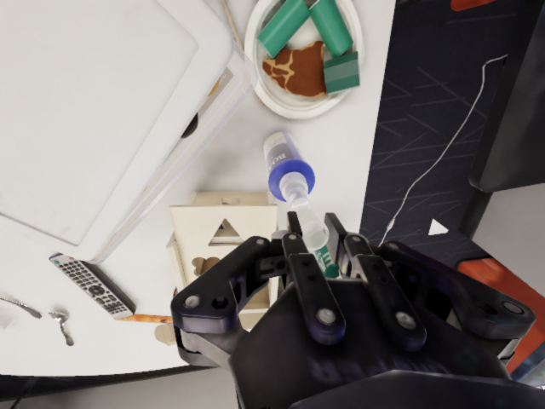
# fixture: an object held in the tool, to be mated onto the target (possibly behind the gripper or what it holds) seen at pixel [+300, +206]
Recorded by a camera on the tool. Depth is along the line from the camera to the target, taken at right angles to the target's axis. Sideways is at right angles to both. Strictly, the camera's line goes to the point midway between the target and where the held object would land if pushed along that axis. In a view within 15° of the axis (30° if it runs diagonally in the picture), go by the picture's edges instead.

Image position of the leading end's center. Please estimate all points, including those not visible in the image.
[305, 222]
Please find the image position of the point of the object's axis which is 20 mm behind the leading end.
[310, 230]
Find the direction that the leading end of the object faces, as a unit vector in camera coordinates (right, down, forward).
[-0.02, -0.22, 0.97]
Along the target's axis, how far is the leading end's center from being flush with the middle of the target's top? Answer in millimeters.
12.5 mm
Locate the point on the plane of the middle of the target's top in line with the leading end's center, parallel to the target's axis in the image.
[302, 214]
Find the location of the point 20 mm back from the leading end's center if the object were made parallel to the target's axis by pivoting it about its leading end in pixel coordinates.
[311, 237]
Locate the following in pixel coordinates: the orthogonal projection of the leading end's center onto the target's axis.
[303, 214]
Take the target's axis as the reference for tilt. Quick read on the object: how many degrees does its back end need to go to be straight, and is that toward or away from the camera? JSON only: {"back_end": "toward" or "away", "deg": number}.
{"back_end": "away", "deg": 18}
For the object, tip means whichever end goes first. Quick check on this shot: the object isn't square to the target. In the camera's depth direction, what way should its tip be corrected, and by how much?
Toward the camera, 18°
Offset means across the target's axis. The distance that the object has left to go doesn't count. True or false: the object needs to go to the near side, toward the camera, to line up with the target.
True
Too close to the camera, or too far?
Too far.
